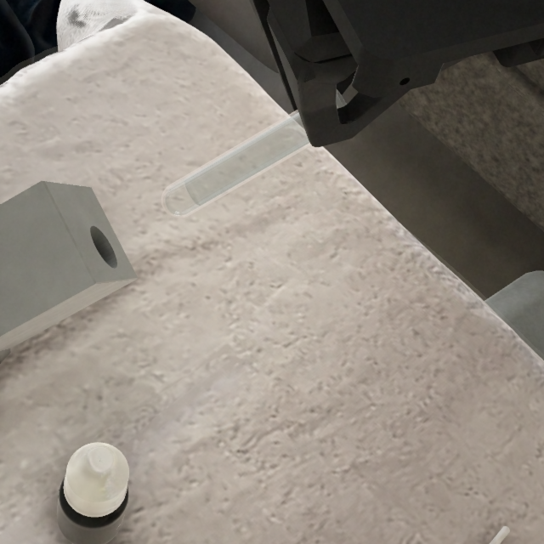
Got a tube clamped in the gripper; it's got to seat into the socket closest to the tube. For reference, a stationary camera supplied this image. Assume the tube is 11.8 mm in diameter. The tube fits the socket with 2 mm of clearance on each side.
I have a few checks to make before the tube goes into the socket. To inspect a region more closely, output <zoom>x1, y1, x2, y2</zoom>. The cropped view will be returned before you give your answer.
<zoom>50, 140, 290, 380</zoom>
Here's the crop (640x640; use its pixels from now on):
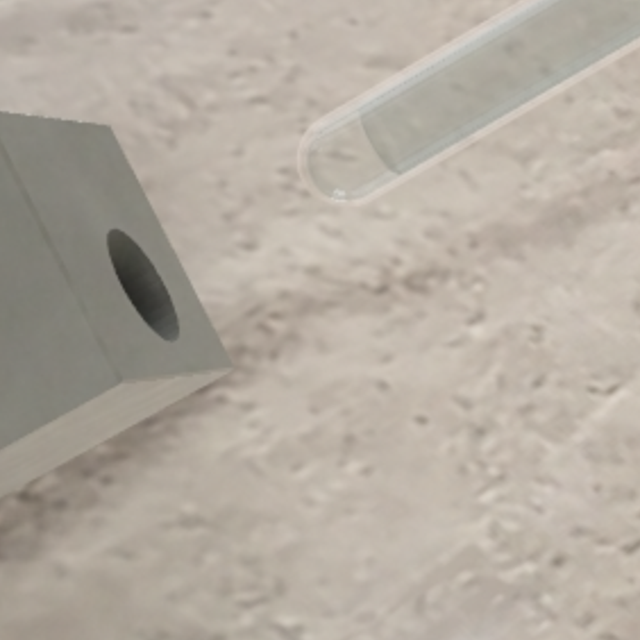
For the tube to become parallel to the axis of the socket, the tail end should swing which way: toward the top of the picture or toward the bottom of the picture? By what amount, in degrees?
Down, 1.0°
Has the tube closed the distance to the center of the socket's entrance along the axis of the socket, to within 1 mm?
No
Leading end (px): (305, 183)
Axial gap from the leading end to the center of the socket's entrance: 2.45 cm
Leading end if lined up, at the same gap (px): (313, 190)
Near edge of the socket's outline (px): (126, 294)
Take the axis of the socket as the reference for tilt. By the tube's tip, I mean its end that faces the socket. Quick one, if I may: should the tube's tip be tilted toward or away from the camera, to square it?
Toward
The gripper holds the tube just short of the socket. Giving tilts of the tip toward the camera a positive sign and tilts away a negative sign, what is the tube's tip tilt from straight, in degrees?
-3.0°
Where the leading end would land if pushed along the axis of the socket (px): (134, 278)
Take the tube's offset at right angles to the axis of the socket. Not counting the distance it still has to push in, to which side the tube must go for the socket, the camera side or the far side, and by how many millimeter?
To the far side, 1.8 mm.
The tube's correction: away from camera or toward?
Away from the camera.
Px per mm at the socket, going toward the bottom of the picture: 8.2
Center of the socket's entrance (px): (143, 285)
